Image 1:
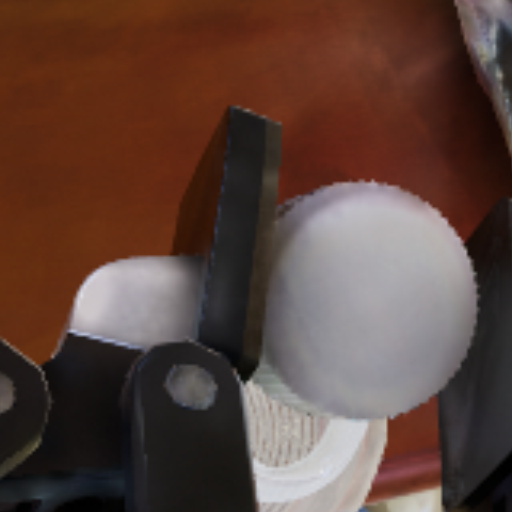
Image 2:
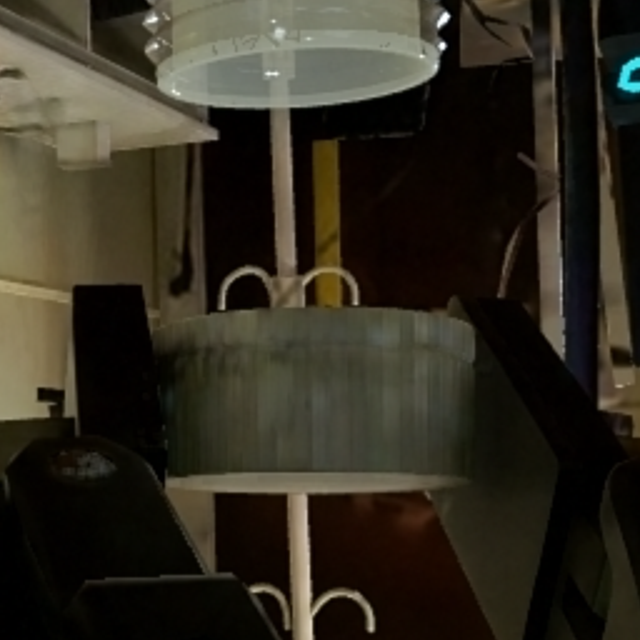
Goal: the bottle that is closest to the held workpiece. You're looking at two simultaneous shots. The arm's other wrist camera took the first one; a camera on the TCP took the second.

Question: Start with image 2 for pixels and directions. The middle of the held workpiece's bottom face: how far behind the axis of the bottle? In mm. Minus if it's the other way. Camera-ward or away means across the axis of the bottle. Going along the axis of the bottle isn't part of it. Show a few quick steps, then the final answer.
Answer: Image 2: leading end at (309, 332), bottle at (296, 80)
Image 1: leading end at (333, 304), bottle at (292, 395)
Let g be the gap along the axis, d the offset away from image 2's camera, and s the offset to the right in image 2
s ≈ 0.5 mm
In image 2 it looks 23.8 mm out along the axis: 0.98 g + 0.21 d = 23.8
In image 1 it looks -10.2 mm across the axis (down is positive): -0.95 d - 0.3 s = -10.2
Solving: g = 22.0 mm, d = 10.6 mm
Final answer: 10.6
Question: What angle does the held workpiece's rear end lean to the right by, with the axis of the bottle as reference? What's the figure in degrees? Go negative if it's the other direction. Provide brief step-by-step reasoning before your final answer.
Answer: Leading end at (309, 332)
10 mm back along its center line: (311, 436)
If it were straight, that would be at (313, 436)
The difference has a component of 2.0 px to the left
At about 10.65 px/mm, that's 2.0 / 10.65 = 0.2 mm
Its rear end leans asin(0.2 / 10) = 1° that way, so its leading end points to the right
Final answer: -1
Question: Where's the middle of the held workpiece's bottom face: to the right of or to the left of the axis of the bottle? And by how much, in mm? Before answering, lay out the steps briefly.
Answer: Leading end at (309, 332), bottle at (296, 80)
Gap along the axis ≈ 22.1 mm
Pushed straight on, it lands at (302, 103)
Its miss has a component of 5.5 px to the right
Scale that way ≈ 10.9 px/mm
Offset = 5.5 / 10.9 = 0.5 mm
Final answer: 0.5 mm right
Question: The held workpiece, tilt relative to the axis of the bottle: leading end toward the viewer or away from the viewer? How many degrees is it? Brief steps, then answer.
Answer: If it were straight, the held workpiece would be seen about 86° from end-on
It's seen about 81° from end-on
Its rear end leans 86 - 81 = 5° toward the viewer, so its leading end points away from the viewer
Final answer: 5° away
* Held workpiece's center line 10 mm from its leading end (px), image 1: (356, 301)
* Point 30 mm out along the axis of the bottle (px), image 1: (351, 379)
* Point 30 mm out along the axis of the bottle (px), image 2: (306, 413)
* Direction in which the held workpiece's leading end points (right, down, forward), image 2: [0.01, -0.99, 0.12]
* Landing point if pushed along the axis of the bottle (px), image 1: (292, 325)
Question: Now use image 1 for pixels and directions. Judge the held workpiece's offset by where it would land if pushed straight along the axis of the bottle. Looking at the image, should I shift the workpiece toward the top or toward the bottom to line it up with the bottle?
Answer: Shift it toward the bottom of the image.
